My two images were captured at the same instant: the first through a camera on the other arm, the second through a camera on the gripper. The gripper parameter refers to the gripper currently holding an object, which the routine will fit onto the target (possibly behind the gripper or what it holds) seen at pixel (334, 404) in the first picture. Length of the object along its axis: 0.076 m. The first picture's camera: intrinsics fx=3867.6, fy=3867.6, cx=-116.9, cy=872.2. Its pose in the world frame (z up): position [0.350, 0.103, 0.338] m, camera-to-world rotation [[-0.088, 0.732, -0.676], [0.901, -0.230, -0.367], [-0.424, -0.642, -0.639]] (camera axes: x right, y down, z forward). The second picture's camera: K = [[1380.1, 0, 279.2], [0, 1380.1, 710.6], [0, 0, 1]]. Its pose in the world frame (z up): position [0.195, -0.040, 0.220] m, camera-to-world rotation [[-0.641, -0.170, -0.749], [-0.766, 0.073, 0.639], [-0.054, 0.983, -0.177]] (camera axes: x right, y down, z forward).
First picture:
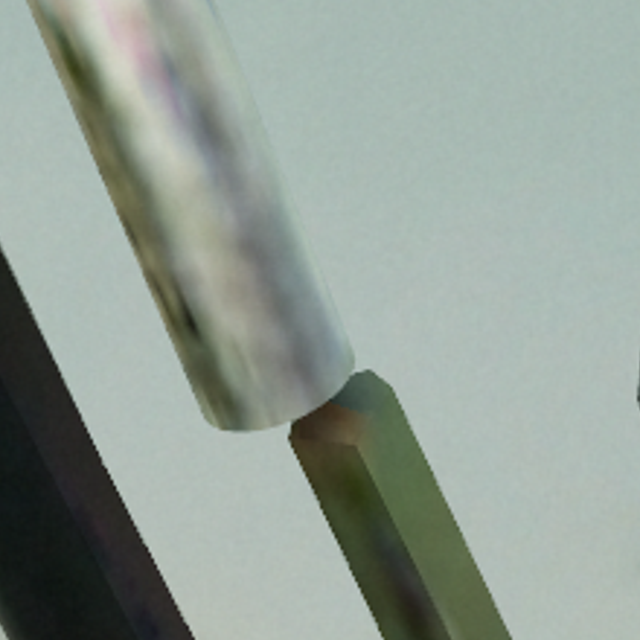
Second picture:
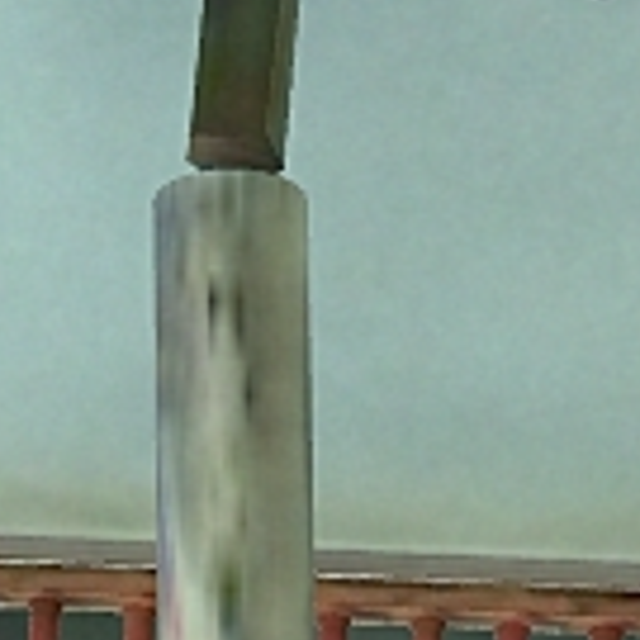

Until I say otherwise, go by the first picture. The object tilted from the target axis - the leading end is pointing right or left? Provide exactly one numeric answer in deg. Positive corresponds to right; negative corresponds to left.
-4
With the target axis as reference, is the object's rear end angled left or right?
Right
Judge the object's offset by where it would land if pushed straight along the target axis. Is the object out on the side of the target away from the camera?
No
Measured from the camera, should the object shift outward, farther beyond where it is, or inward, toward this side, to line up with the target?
Outward
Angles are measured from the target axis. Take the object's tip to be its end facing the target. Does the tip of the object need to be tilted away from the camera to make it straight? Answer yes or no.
yes
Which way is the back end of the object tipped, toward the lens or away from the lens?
Away from the lens
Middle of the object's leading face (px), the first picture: [277, 383]
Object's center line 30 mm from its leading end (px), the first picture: [139, 46]
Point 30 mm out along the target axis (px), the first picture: [190, 106]
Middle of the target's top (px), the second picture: [235, 164]
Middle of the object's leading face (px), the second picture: [230, 203]
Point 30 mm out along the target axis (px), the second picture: [213, 508]
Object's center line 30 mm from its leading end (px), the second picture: [236, 575]
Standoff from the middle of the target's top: 5.7 mm
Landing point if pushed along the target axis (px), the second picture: [235, 138]
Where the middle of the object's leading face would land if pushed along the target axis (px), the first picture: [304, 436]
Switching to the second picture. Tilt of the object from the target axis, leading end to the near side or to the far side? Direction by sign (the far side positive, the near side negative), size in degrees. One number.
-6
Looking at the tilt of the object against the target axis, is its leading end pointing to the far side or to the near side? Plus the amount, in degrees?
Near side, 6°
